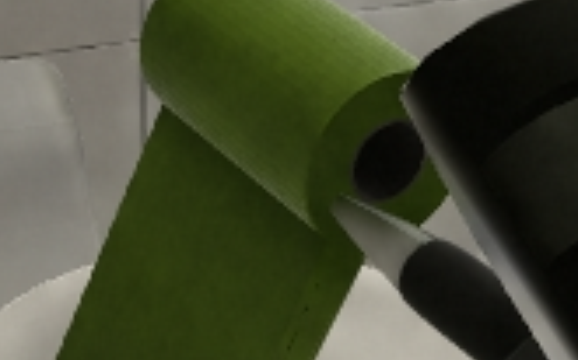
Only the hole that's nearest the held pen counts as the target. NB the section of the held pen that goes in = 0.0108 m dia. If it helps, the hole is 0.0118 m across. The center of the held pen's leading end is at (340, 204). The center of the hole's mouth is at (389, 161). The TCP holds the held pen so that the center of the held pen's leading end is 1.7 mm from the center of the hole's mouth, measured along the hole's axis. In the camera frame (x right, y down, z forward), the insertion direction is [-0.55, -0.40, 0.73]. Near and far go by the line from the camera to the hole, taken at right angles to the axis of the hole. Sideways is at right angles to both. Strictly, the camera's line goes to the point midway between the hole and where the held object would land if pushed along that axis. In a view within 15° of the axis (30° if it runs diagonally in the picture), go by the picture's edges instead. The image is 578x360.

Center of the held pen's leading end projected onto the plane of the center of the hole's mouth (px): (333, 198)

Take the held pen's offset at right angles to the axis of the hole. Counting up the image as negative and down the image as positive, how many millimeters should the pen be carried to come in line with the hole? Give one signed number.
-9 mm

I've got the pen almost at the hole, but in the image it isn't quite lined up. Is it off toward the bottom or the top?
bottom
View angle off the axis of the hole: 44.8°

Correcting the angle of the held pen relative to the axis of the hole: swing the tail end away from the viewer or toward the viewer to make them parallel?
Toward
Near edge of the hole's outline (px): (365, 141)

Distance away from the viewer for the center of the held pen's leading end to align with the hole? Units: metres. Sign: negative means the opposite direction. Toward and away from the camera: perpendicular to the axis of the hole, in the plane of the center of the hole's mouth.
0.004
